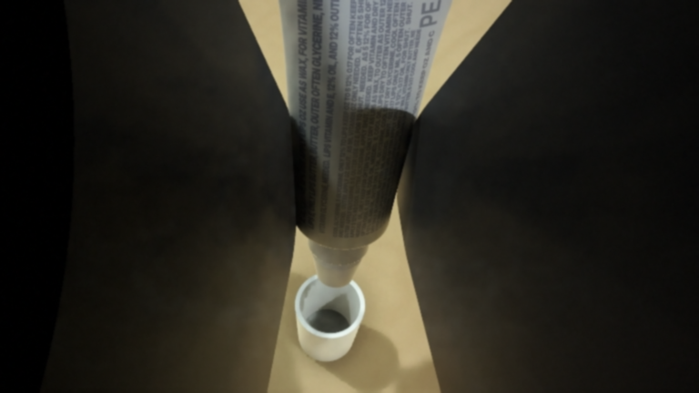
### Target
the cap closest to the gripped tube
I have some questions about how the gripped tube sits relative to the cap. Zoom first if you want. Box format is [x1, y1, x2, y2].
[190, 80, 490, 380]
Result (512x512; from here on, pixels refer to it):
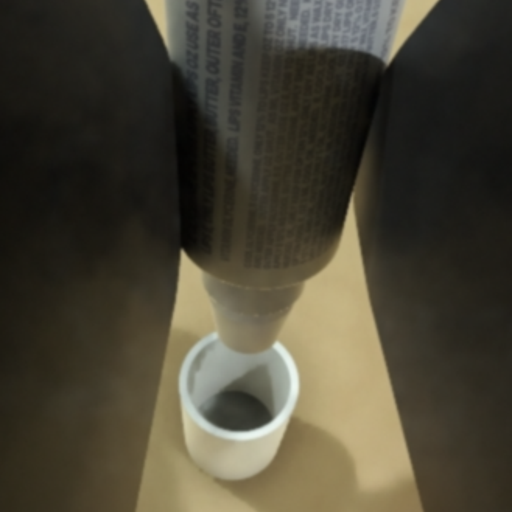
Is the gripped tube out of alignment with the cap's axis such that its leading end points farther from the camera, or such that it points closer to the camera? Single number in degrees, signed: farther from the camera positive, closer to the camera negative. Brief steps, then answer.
If it were straight, the gripped tube would be seen about 26° from end-on
It's seen about 39° from end-on
Its upper end leans 39 - 26 = 13° farther from the camera, so its leading end points closer to the camera
So: -13
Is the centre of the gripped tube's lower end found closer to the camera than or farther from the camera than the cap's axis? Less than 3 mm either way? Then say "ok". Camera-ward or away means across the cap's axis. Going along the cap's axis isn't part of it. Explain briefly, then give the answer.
Leading end at (247, 331), cap at (239, 381)
Gap along the axis ≈ 17.2 mm
Pushed straight in, it lands at (238, 393)
Its miss has a component of 11.8 px closer to the camera
Scale that way ≈ 7.57 px/mm
Offset = 11.8 / 7.57 = 1.6 mm
So: ok
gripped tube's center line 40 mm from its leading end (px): (286, 4)
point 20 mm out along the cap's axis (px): (251, 307)
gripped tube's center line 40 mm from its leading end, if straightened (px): (287, 78)
